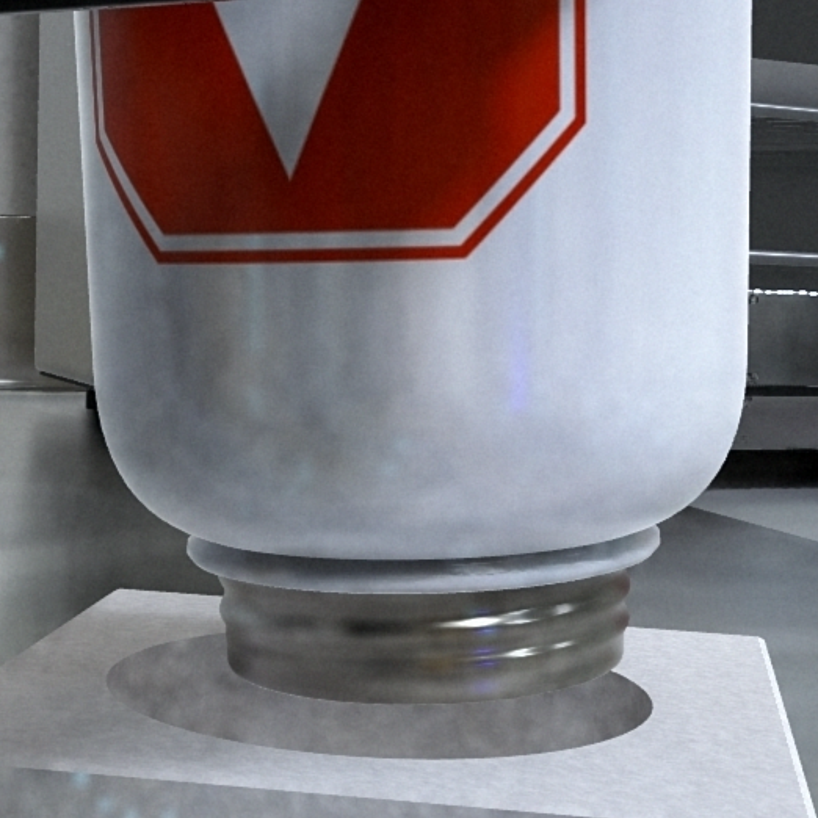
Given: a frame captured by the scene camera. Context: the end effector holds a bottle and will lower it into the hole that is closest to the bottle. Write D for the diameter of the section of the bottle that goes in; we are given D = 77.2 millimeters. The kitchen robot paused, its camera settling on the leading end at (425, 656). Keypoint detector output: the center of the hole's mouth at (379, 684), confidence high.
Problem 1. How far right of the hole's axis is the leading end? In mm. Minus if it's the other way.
6.3
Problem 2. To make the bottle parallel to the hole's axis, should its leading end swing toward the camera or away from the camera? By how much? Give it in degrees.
toward, 0.5 degrees
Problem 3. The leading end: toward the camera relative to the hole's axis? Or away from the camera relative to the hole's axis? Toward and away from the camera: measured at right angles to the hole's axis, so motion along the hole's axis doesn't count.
away
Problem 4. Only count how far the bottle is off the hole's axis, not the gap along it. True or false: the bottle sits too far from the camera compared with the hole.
True
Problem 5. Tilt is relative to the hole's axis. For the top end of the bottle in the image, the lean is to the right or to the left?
left
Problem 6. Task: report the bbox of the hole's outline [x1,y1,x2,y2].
[106, 628, 652, 759]
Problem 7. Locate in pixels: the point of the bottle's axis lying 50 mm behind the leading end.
(417, 307)
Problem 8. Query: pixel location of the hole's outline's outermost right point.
(651, 699)
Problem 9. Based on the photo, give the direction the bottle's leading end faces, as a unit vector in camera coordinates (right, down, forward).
[0.03, 0.98, 0.20]
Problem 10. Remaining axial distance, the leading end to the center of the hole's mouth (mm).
3.7 mm
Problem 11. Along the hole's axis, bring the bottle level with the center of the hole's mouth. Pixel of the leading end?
(424, 681)
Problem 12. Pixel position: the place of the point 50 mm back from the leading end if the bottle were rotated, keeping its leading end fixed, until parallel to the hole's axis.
(444, 308)
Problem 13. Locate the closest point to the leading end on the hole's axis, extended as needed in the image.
(381, 659)
